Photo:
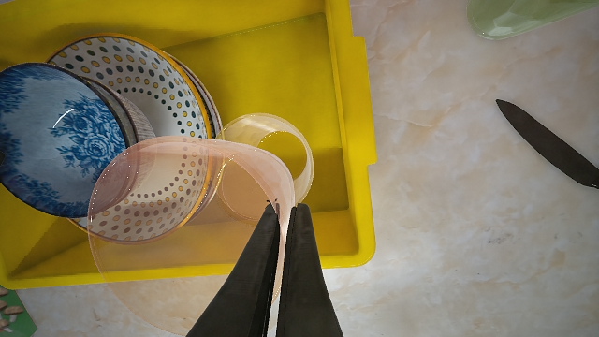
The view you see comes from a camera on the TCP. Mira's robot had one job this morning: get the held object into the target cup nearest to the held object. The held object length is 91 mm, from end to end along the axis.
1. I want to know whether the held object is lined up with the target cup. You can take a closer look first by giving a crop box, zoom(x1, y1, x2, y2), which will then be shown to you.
zoom(130, 90, 360, 320)
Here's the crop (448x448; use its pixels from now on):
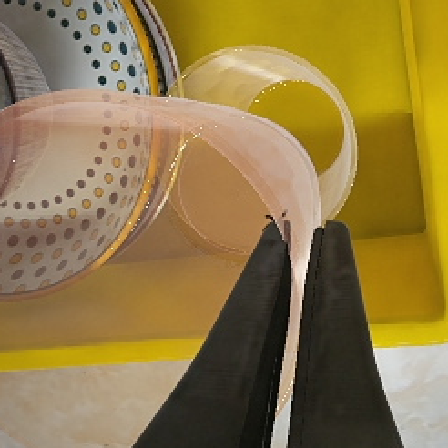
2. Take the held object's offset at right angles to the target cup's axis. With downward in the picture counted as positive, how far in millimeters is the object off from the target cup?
+15 mm
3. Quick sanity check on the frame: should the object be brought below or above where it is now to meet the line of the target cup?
Above
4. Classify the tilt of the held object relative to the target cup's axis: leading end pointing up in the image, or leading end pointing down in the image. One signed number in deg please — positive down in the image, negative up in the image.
-1
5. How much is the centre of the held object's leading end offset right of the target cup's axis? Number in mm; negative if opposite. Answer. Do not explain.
-3
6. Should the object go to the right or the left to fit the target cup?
It should go to the right.
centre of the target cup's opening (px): (251, 152)
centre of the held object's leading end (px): (242, 191)
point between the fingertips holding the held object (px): (300, 244)
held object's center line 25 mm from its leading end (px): (219, 208)
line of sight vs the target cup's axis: 19°
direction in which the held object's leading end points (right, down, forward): [0.12, -0.16, 0.98]
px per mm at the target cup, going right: 2.4
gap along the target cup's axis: 3 mm
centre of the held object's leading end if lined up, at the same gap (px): (249, 153)
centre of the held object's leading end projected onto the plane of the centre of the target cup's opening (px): (244, 189)
